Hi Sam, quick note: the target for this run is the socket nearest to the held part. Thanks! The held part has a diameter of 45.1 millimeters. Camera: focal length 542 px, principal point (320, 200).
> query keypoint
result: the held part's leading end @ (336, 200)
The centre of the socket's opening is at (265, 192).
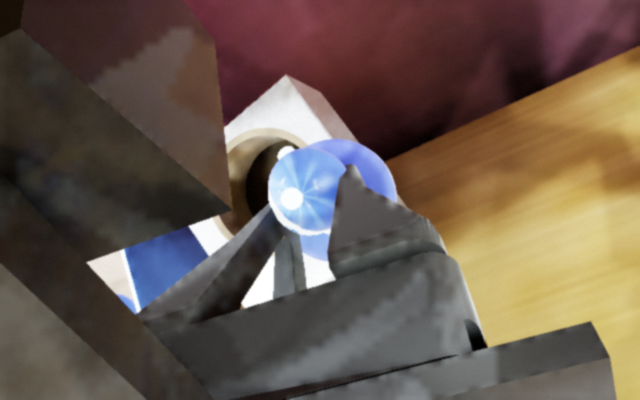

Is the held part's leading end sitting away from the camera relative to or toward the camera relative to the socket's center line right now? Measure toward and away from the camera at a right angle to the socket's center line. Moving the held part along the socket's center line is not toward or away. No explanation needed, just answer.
toward
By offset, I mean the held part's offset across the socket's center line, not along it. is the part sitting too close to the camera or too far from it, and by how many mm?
too close to the camera, 30.9 mm
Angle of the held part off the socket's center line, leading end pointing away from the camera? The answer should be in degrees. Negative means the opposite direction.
1
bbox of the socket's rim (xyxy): [214, 135, 320, 249]
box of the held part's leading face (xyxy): [279, 140, 397, 261]
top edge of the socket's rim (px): (256, 136)
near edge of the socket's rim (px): (319, 183)
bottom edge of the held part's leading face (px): (345, 261)
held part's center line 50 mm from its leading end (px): (296, 196)
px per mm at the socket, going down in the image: 2.5
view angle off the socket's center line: 21 degrees
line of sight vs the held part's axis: 13 degrees
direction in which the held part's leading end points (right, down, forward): [0.26, 0.03, 0.97]
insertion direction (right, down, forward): [0.27, -0.05, 0.96]
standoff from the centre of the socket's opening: 9.1 mm
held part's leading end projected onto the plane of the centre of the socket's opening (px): (342, 199)
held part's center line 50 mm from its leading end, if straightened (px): (294, 210)
